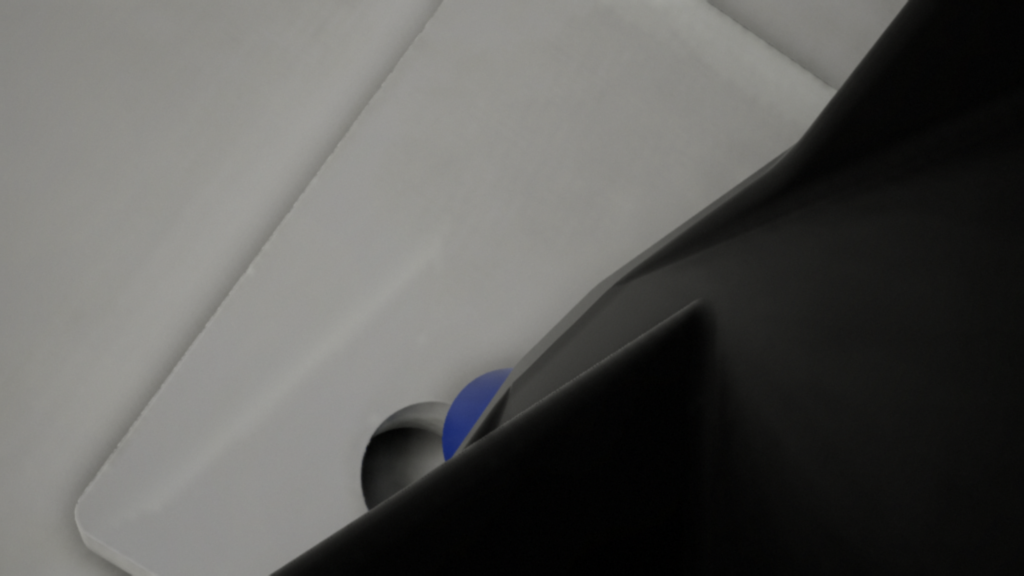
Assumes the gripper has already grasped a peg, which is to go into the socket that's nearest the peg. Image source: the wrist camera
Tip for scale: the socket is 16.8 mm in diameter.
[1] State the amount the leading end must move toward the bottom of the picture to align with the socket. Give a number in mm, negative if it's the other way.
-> +3.7

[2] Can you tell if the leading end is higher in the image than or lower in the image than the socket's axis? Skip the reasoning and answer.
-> higher

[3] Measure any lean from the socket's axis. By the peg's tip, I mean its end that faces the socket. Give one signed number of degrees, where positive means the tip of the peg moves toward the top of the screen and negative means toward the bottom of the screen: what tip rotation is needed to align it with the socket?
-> -14

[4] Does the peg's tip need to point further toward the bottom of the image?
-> Yes

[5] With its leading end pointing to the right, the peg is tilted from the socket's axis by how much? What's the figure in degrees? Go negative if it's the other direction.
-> 0

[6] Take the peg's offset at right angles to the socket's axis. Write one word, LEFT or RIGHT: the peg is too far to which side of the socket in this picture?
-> RIGHT

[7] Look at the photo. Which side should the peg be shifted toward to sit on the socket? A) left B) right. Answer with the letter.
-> A

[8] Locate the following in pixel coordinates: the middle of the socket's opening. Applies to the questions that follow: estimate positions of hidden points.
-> (437, 476)

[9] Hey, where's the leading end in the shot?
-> (510, 439)

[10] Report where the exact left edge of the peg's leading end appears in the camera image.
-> (441, 434)

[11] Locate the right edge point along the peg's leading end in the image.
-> (577, 444)

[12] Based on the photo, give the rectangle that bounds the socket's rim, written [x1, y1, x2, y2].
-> [362, 402, 510, 554]

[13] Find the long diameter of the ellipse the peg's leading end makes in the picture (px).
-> 144

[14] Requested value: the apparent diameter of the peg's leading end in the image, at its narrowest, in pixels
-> 135

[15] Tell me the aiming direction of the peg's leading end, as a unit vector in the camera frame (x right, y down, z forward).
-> [-0.29, 0.10, 0.95]

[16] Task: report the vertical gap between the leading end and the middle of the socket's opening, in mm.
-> 4.8

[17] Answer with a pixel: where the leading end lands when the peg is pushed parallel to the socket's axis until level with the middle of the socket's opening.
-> (497, 447)
